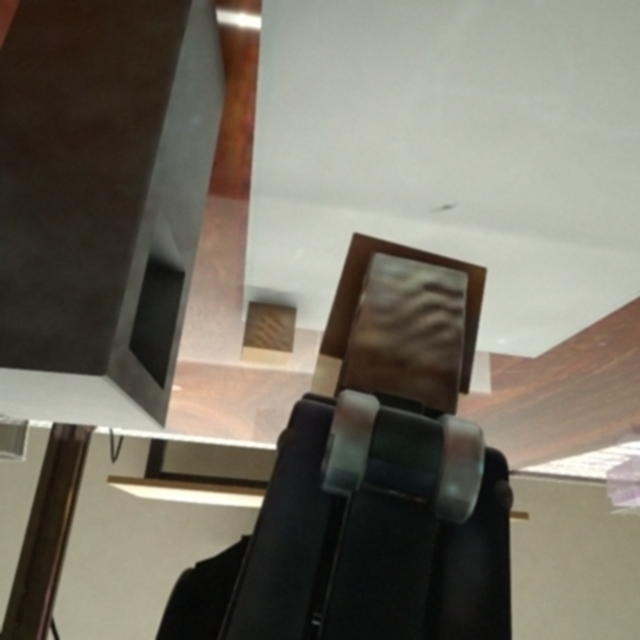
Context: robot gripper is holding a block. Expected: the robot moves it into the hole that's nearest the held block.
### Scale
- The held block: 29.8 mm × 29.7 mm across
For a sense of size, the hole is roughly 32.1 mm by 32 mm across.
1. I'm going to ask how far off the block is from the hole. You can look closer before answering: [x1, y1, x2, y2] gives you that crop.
[40, 60, 400, 420]
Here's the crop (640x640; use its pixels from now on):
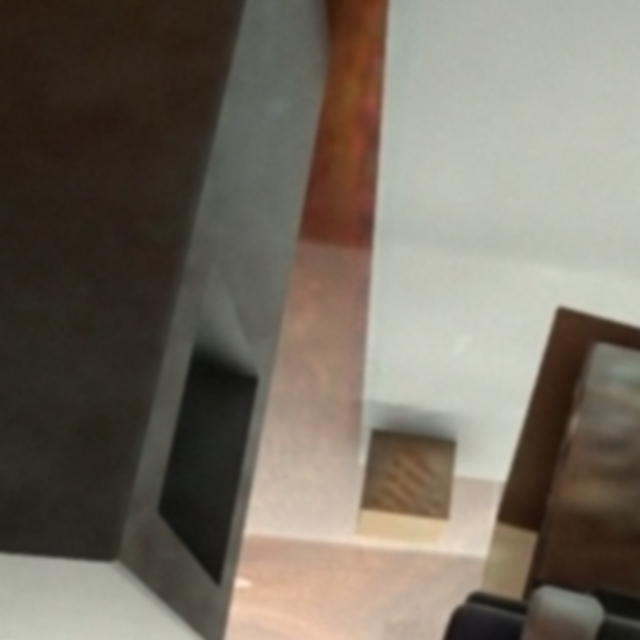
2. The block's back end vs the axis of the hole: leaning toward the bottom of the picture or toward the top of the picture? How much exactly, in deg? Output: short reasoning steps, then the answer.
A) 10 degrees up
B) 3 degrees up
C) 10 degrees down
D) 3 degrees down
Leading end at [515, 461]
10 mm back along its center line: [590, 482]
If it were straight, that would be at [592, 468]
The difference has a component of 13.9 px toward the bottom of the picture
At about 7.77 px/mm, that's 13.9 / 7.77 = 1.8 mm
Its back end leans asin(1.8 / 10) = 10° that way, so its leading end points toward the top of the picture
So: C
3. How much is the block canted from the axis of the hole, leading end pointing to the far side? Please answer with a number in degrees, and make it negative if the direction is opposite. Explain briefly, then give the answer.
Leading end at [515, 461]
10 mm back along its center line: [590, 482]
If it were straight, that would be at [592, 468]
The difference has a component of 0.6 px to the near side
At about 0.97 px/mm, that's 0.6 / 0.97 = 0.6 mm
Its back end leans asin(0.6 / 10) = 3° that way, so its leading end points to the far side
So: 3
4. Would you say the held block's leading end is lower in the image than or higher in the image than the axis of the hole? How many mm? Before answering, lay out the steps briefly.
Leading end at [515, 461], hole at [216, 433]
Gap along the axis ≈ 37.9 mm
Pushed straight in, it lands at [220, 434]
Its miss has a component of 1.0 px toward the bottom of the picture
Scale that way ≈ 7.88 px/mm
Offset = 1.0 / 7.88 = 0.1 mm
So: 0.1 mm lower
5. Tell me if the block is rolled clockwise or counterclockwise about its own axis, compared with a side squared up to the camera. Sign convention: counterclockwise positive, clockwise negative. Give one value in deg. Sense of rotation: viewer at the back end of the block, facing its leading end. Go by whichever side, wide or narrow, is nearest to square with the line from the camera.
-26
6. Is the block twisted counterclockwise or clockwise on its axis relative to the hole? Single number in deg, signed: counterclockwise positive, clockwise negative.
-4
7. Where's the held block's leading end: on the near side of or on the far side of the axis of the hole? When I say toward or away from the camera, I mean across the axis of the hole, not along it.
Far side
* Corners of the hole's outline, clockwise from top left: [213, 253], [259, 377], [219, 588], [156, 511]
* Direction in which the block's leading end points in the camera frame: [-0.96, -0.27, 0.04]
